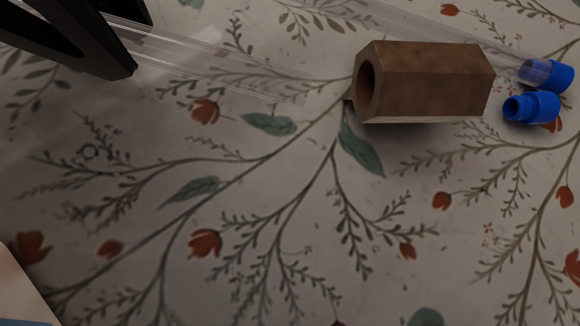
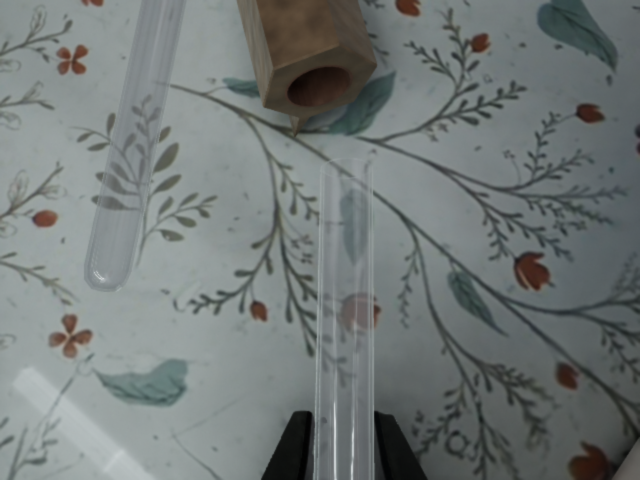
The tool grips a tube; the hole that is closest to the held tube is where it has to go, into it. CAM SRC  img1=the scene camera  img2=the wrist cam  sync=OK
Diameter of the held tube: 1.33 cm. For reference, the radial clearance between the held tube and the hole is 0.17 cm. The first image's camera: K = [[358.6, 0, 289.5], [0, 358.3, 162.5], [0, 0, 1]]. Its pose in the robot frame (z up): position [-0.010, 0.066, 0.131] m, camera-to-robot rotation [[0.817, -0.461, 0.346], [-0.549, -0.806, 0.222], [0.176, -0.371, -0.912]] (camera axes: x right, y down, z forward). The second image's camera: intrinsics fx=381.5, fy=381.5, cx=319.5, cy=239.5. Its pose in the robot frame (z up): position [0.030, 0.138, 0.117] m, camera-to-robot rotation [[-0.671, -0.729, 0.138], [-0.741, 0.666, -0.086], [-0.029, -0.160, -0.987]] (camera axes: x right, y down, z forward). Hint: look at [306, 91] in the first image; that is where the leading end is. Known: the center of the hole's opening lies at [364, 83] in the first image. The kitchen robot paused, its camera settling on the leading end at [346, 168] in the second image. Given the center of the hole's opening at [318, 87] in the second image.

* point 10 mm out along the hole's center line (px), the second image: [328, 122]

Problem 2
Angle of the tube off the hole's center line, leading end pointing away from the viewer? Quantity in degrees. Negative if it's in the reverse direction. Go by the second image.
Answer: +5.8

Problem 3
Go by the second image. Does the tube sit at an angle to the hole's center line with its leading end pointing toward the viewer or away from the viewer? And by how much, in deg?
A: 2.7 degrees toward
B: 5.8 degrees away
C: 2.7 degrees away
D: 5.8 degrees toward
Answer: B
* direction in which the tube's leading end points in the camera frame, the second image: [0.02, -0.97, 0.22]

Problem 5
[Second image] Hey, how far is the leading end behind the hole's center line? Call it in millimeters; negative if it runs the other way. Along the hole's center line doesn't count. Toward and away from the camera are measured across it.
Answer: +3

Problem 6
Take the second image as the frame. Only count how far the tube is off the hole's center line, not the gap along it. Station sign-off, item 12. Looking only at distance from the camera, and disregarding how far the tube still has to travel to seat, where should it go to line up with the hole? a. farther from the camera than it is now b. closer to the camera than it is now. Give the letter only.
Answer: b

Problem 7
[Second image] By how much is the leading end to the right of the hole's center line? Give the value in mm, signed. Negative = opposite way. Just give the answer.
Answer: +1

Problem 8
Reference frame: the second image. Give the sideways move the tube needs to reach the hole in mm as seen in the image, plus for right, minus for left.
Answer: -1 mm
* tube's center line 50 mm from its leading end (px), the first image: [168, 51]
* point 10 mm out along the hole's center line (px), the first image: [339, 83]
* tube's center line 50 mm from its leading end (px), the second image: [344, 373]
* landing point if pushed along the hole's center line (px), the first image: [362, 92]
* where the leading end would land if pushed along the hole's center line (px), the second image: [325, 92]
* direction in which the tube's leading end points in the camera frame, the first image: [0.96, 0.24, 0.16]

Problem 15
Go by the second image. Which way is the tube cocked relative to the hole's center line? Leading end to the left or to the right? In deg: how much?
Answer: right, 14.9 degrees
